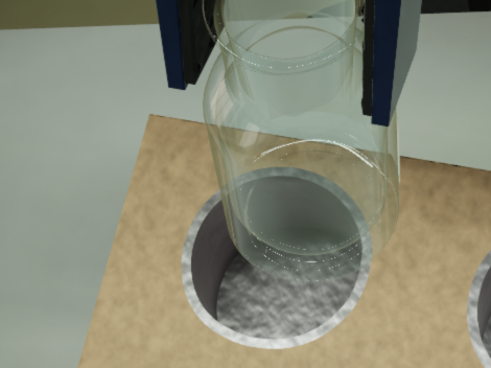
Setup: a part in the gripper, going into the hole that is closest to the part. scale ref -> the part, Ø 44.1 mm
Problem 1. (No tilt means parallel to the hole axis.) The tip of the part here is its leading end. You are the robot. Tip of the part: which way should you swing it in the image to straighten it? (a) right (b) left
a
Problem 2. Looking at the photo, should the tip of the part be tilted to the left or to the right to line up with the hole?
To the right.
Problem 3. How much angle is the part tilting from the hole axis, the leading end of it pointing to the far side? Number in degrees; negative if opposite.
-6
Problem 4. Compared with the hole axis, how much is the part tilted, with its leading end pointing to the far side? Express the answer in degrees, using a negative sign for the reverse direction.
-6
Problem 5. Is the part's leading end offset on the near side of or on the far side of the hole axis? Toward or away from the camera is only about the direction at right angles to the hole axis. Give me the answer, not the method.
Far side
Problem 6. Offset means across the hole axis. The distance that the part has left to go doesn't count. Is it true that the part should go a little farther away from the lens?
No
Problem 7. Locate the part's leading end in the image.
(312, 209)
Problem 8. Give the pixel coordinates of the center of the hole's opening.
(275, 257)
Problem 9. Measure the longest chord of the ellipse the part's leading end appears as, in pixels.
171 px
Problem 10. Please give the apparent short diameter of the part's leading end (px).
149 px
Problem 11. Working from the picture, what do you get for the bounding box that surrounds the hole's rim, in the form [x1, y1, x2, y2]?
[190, 176, 362, 338]
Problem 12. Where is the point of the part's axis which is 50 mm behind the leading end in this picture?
(299, 102)
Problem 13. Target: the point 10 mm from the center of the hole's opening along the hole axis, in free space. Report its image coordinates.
(269, 243)
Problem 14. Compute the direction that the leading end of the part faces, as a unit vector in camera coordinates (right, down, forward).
[0.06, 0.46, 0.88]
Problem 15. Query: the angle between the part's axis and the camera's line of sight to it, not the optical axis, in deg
29 degrees
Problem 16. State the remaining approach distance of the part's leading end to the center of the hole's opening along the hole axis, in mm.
14 mm
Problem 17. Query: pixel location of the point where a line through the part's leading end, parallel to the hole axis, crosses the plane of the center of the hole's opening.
(318, 228)
